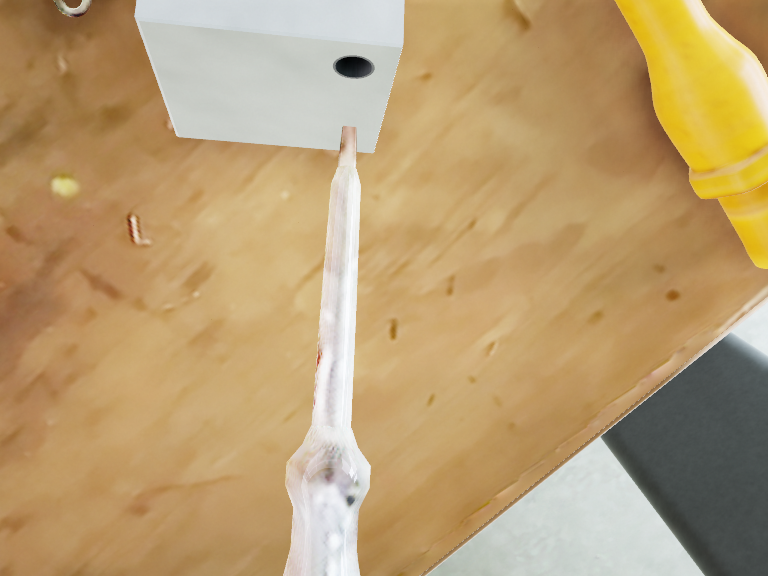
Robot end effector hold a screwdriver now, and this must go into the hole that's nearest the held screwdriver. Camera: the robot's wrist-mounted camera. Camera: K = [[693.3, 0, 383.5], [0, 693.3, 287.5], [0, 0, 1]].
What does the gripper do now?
Move the screwdriver 5.5 mm toward the camera. Then guide it straight in.
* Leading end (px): x=349, y=126
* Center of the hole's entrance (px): x=353, y=67
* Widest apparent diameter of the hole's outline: 37 px
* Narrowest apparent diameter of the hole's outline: 21 px
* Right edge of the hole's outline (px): x=372, y=68
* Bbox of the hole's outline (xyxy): [335, 56, 372, 77]
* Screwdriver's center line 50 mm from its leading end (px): x=332, y=399
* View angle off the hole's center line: 58.4 degrees
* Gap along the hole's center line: 9.0 mm
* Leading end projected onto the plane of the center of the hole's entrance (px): x=351, y=83
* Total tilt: 0.9 degrees
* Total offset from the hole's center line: 5.5 mm
